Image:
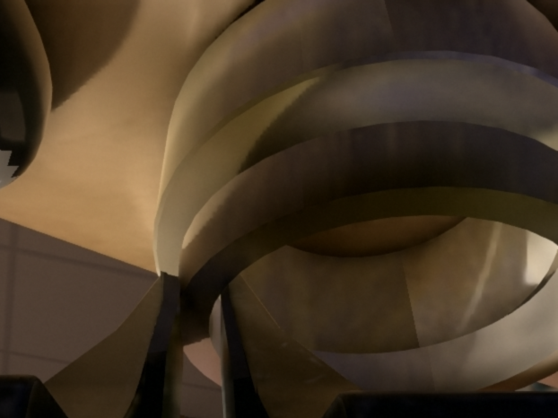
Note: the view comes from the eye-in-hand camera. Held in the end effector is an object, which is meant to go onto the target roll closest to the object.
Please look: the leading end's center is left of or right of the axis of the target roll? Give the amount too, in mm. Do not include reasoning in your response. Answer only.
left, 0.8 mm

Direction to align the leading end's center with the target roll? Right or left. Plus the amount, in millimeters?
right, 0.8 mm

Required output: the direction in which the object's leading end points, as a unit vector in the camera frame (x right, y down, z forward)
[0.02, -0.81, 0.59]

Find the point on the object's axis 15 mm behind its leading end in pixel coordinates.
(389, 331)

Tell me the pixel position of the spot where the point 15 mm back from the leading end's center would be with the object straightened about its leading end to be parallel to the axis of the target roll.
(390, 326)

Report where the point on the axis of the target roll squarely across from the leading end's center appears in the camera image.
(387, 288)

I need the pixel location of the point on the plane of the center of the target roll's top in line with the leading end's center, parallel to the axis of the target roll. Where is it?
(376, 247)

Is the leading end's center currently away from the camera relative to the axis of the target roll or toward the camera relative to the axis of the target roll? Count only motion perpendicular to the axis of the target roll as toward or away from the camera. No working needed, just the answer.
toward

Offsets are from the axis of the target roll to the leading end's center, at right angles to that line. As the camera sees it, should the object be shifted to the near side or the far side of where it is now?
the far side

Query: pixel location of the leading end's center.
(380, 272)

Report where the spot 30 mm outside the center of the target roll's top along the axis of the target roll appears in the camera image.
(401, 369)

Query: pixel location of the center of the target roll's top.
(382, 262)

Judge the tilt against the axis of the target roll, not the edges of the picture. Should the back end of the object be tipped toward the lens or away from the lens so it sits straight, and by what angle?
Toward the lens, 7.0°

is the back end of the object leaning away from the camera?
yes

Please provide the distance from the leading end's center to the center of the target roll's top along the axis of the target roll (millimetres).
7.9 mm

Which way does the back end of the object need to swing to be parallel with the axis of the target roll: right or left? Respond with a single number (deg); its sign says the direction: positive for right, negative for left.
+1.0

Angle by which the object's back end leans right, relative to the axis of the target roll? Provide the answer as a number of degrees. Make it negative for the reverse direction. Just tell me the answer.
-1.0
